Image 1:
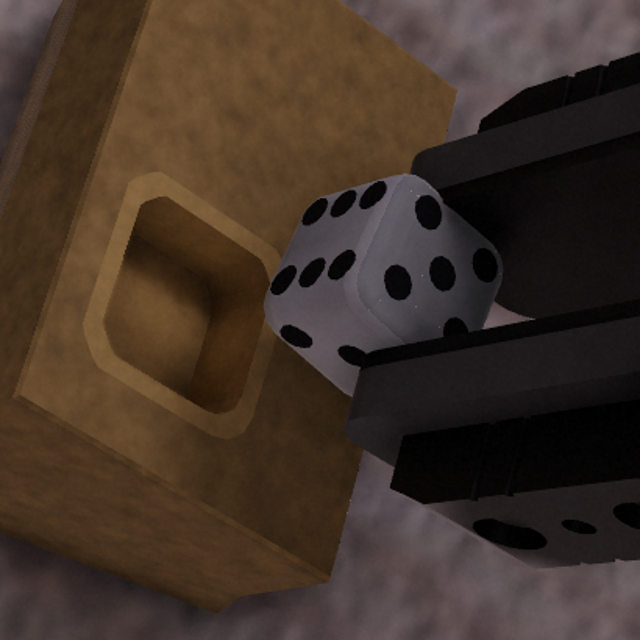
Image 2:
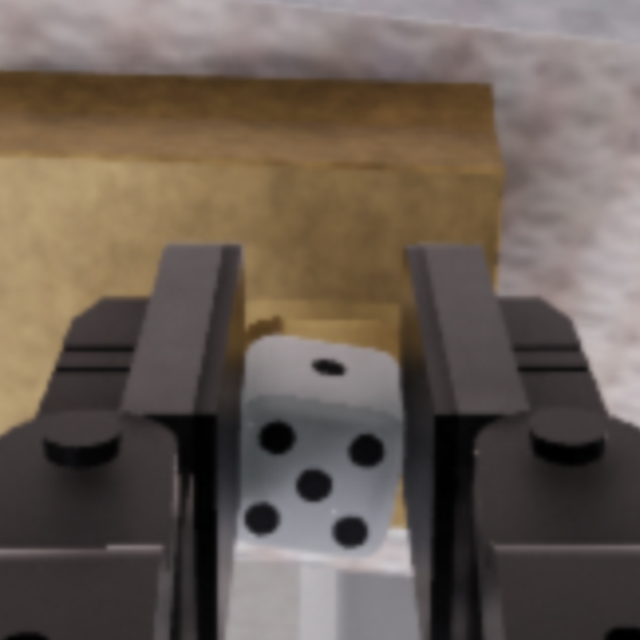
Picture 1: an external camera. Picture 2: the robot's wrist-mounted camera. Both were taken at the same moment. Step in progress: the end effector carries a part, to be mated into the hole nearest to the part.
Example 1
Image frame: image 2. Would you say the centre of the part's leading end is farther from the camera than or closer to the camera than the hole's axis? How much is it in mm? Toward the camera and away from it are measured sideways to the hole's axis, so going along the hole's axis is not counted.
Closer, 5 mm

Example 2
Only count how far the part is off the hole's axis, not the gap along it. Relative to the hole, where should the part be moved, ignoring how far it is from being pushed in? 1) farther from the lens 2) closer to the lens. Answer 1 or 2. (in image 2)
1

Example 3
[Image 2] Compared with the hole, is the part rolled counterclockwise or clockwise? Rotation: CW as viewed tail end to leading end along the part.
Clockwise

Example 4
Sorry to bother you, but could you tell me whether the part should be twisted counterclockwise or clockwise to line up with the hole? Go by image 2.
Counterclockwise

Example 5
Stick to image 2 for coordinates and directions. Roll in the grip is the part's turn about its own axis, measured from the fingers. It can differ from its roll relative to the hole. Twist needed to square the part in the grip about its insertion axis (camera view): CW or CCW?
CCW

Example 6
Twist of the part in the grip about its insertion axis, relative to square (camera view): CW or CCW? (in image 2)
CW

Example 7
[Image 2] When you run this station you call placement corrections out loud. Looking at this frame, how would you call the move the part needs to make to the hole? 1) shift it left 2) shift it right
2

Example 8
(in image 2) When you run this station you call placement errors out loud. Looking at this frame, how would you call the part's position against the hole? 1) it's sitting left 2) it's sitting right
1

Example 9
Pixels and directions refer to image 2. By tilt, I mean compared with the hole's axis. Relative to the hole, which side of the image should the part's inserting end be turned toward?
Right
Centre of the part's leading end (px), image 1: [328, 302]
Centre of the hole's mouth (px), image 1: [190, 305]
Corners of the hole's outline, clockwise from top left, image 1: [147, 183], [278, 270], [233, 427], [95, 343]
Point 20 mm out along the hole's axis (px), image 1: [330, 264]
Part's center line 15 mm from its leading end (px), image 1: [440, 274]
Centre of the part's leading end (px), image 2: [314, 407]
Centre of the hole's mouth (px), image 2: [322, 398]
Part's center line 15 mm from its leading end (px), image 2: [313, 483]
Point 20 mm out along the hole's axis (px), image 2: [315, 492]
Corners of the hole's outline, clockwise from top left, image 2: [238, 316], [410, 321], [403, 478], [235, 473]
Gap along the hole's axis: 14 mm
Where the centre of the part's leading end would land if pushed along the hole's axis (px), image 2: [319, 348]
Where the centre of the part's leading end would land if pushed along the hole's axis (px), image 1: [233, 328]

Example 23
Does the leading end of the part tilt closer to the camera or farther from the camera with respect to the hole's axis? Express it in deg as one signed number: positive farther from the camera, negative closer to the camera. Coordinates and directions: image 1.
1
